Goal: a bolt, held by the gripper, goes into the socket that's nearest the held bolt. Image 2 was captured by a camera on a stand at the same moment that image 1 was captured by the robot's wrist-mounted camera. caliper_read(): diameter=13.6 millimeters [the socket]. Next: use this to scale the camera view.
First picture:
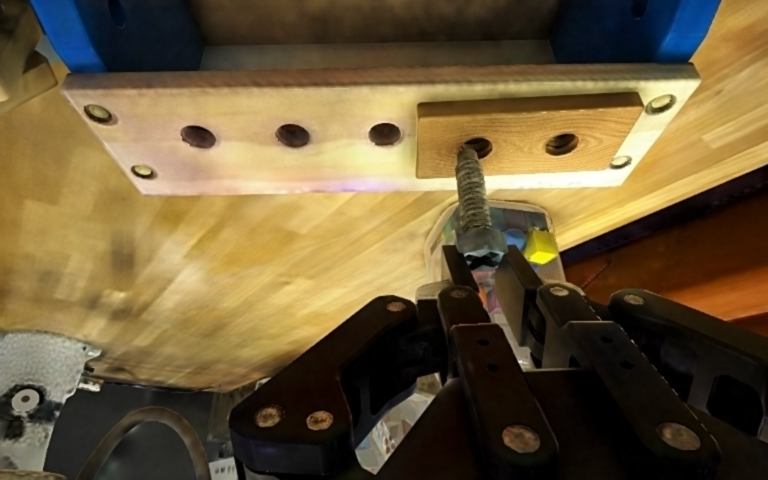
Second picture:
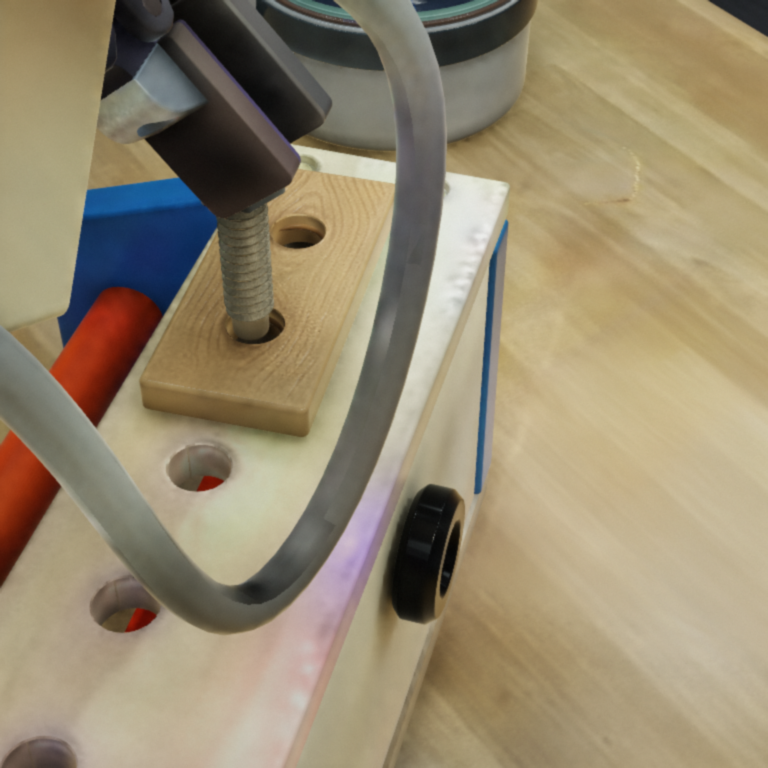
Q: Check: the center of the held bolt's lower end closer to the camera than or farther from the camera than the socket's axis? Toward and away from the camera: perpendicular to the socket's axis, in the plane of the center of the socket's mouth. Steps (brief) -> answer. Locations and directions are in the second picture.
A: The second picture: leading end at (251, 329), socket at (255, 324)
The first picture: leading end at (466, 154), socket at (476, 149)
Let g be the gap along the axis, d the offset away from the second picture's camera, and s the offset to the right in the second picture
s ≈ -1.0 mm
In the second picture it looks -1.2 mm out along the axis: 0.75 g + 0.66 d = -1.2
In the first picture it looks -4.1 mm across the axis (right is positive): 0.99 d + 0.11 s = -4.1
Solving: g = 1.9 mm, d = -4.0 mm
Answer: Closer
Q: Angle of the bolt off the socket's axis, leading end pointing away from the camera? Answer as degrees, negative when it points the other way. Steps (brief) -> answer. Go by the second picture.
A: If it were straight, the bolt would be seen about 48° from end-on
It's seen about 48° from end-on
Its tail end leans 48 - 48 = 0°
Answer: 0
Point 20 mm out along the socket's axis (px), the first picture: (482, 187)
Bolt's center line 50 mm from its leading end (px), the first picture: (480, 259)
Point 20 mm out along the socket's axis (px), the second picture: (250, 258)
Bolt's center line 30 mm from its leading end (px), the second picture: (243, 228)
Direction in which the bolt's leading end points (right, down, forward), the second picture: [0.00, 0.71, 0.70]
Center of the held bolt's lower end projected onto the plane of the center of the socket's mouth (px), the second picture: (251, 335)
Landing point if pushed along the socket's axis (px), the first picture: (466, 150)
